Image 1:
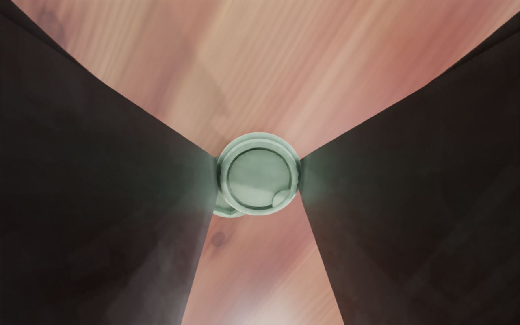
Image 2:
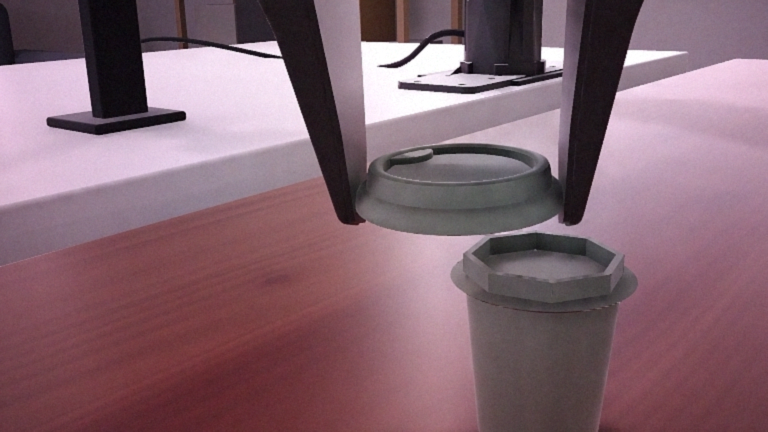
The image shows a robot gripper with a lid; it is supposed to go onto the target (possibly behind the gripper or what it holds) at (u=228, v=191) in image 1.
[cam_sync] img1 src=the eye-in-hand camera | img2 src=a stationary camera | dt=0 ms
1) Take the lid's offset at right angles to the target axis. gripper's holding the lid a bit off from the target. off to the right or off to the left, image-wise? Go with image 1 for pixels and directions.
to the right
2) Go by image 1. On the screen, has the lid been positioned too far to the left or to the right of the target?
It has been positioned too far to the right.
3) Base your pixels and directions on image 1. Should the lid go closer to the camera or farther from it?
Farther
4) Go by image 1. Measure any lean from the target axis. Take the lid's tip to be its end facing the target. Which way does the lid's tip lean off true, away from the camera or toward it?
Away
